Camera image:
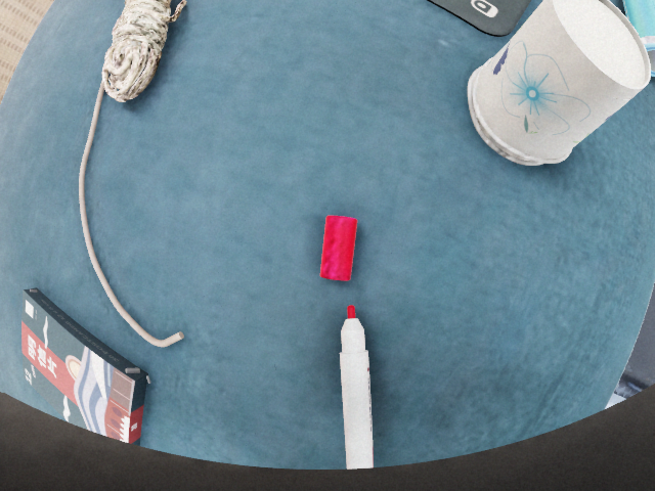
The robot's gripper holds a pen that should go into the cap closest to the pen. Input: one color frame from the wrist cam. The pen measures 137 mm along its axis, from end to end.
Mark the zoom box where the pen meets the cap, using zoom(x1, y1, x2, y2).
zoom(290, 260, 410, 380)
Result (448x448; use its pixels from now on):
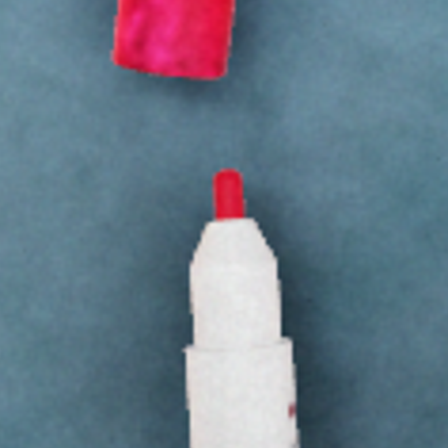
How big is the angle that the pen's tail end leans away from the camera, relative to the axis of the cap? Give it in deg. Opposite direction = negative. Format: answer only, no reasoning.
-15
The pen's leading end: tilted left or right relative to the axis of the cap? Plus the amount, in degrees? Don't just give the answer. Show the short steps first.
Leading end at [226, 169]
30 mm back along its center line: [240, 386]
If it were straight, that would be at [200, 371]
The difference has a component of 39.0 px right
At about 7.13 px/mm, that's 39.0 / 7.13 = 5.5 mm
Its tail end leans asin(5.5 / 30) = 11° that way, so its leading end points left
Answer: Left, 11 degrees
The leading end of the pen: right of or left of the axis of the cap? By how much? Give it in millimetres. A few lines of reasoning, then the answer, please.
Leading end at [226, 169], cap at [169, 68]
Gap along the axis ≈ 13.0 mm
Pushed straight in, it lands at [238, 76]
Its miss has a component of 69.5 px right
Scale that way ≈ 7.31 px/mm
Offset = 69.5 / 7.31 = 9.5 mm
Answer: Right, 9.5 mm
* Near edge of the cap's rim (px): [166, 74]
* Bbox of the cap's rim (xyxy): [119, 60, 218, 77]
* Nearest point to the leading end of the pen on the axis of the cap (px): [158, 162]
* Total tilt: 18 degrees
